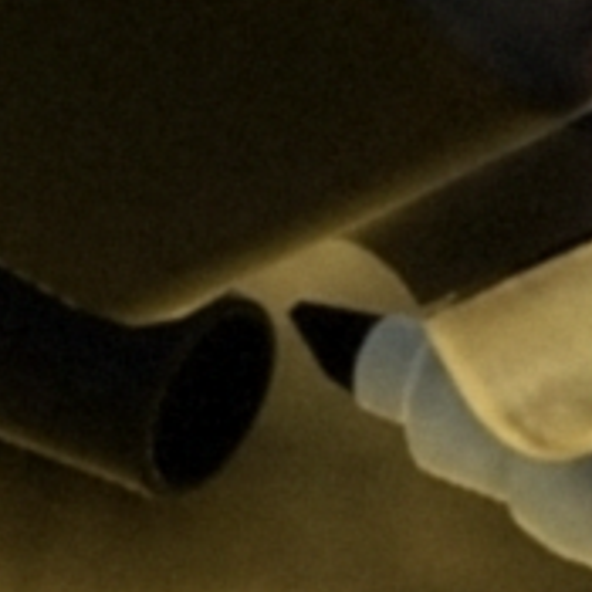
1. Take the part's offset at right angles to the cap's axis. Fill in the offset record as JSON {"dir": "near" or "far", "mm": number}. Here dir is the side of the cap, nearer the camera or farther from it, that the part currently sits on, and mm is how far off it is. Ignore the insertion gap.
{"dir": "near", "mm": 3}
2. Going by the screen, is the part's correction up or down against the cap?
The correction is down on the screen.
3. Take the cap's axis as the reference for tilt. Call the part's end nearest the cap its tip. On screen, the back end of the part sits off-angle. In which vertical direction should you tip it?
Down
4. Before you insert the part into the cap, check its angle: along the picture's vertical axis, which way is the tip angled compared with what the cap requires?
Down
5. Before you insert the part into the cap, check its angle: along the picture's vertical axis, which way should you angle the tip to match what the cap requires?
Up
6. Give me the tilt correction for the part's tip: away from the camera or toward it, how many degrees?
Toward the camera, 4°
